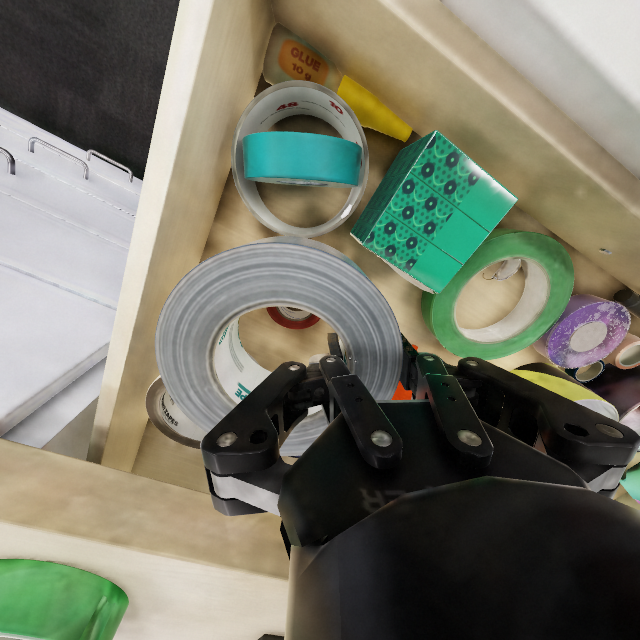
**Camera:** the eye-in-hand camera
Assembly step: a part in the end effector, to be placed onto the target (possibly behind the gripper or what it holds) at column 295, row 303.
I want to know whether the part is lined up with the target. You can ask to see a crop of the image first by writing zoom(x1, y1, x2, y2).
zoom(120, 160, 420, 460)
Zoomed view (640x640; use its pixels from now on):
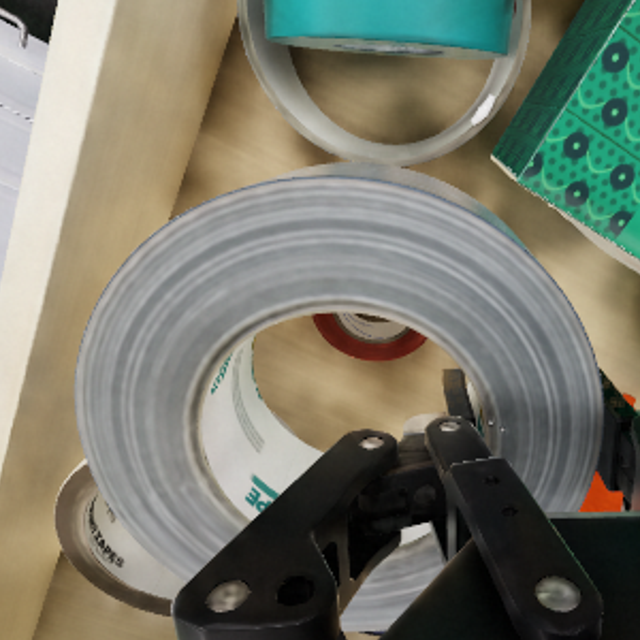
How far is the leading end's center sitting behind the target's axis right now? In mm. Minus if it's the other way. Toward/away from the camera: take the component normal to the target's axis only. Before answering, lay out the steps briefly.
Leading end at (362, 369), target at (375, 305)
Gap along the axis ≈ 38.2 mm
Pushed straight on, it lands at (370, 324)
Its miss has a component of 19.0 px away from the viewer
Scale that way ≈ 2.21 px/mm
Offset = 19.0 / 2.21 = 8.6 mm
=> 8.6
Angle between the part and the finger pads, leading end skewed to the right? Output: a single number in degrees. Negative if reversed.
0
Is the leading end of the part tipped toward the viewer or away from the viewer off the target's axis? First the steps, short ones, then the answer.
Leading end at (362, 369)
30 mm back along its center line: (352, 411)
If it were straight, that would be at (352, 418)
The difference has a component of 5.9 px toward the viewer
At about 2.76 px/mm, that's 5.9 / 2.76 = 2.1 mm
Its tail end leans asin(2.1 / 30) = 4° that way, so its leading end points away from the viewer
=> away
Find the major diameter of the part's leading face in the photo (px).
402 px
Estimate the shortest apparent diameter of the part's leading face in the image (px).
361 px
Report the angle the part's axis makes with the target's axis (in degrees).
4°
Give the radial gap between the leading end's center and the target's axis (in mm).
8.6 mm
